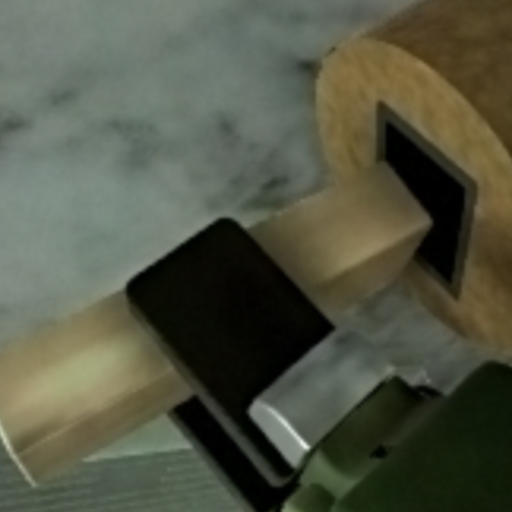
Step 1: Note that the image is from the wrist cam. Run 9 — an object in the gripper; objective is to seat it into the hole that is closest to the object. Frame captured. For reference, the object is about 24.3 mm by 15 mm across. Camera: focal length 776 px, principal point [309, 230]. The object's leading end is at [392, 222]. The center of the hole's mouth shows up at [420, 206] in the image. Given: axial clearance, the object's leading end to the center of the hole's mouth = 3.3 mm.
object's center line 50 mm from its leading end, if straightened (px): [168, 369]
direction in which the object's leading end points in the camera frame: [0.82, -0.42, 0.39]
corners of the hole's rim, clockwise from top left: [385, 118], [466, 189], [451, 285], [383, 219]
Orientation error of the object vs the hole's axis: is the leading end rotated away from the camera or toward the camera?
away
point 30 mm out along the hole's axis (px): [287, 293]
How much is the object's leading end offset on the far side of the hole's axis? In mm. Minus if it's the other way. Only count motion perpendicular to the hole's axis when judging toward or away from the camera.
7.2
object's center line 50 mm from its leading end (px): [159, 346]
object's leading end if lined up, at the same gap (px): [406, 215]
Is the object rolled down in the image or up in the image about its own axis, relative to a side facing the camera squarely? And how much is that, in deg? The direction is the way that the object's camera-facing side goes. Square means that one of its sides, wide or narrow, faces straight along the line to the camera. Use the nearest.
up, 18 deg
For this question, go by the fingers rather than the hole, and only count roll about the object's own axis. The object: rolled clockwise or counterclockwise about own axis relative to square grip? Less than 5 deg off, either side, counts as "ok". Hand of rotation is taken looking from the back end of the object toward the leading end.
ok
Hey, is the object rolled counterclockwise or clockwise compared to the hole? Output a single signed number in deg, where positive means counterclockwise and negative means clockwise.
-13
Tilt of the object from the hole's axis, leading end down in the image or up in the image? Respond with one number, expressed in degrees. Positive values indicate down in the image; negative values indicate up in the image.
4
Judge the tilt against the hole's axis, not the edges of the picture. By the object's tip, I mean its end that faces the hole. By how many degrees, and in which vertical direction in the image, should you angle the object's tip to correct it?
4° up
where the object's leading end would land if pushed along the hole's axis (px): [405, 213]
